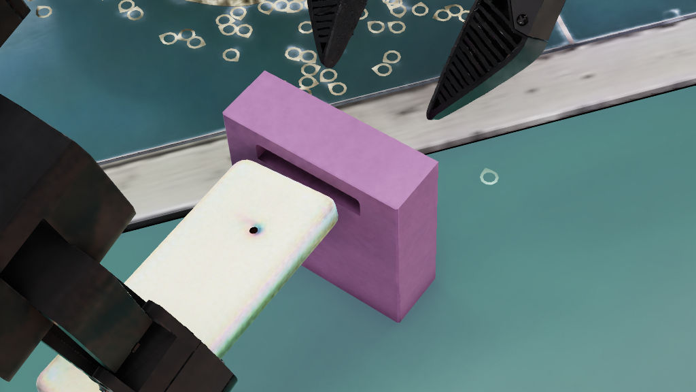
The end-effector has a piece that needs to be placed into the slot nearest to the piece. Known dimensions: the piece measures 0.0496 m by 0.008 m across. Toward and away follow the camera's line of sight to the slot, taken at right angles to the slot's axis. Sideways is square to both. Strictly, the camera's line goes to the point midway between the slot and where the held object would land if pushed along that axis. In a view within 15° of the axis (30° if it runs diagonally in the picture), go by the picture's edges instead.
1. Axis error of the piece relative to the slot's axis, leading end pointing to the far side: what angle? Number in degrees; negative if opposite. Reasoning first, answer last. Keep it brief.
If it were straight, the piece would be seen about 63° from end-on
It's seen about 65° from end-on
Its rear end leans 65 - 63 = 2° to the far side, so its leading end points to the near side
So: -2
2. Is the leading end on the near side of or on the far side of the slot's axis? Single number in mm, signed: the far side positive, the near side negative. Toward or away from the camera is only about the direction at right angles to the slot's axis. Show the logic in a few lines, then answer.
Leading end at (291, 183), slot at (307, 179)
Gap along the axis ≈ 9.1 mm
Pushed straight in, it lands at (305, 167)
Its miss has a component of 7.5 px to the near side
Scale that way ≈ 1.17 px/mm
Offset = 7.5 / 1.17 = 6.4 mm
So: -6.4
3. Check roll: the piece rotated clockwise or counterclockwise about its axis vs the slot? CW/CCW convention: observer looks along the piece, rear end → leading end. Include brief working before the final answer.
Across its leading end, its midline runs from (247, 162) to (338, 204)
Matched to the slot, that would run from (246, 157) to (339, 209)
So it's rolled about 7° counterclockwise
So: Counterclockwise
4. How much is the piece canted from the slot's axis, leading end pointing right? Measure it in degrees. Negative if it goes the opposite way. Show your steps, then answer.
Leading end at (291, 183)
50 mm back along its center line: (211, 274)
If it were straight, that would be at (209, 271)
The difference has a component of 2.6 px right
At about 2.7 px/mm, that's 2.6 / 2.7 = 1.0 mm
Its rear end leans asin(1.0 / 50) = 1° that way, so its leading end points left
So: -1
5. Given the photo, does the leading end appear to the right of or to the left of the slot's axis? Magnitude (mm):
3.4 mm left
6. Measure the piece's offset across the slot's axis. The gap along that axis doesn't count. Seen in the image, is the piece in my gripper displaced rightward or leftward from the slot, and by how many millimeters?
Leftward, 3.4 mm
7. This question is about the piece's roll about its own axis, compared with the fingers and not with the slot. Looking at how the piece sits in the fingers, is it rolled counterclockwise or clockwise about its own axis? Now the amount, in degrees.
7° counterclockwise
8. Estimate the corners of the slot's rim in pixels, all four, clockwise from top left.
(255, 143), (359, 201), (360, 216), (257, 158)
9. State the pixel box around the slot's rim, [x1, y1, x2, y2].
[255, 143, 360, 216]
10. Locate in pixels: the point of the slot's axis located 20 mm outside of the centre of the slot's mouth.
(276, 212)
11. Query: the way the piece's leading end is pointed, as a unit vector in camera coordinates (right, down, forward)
[0.58, -0.68, 0.45]
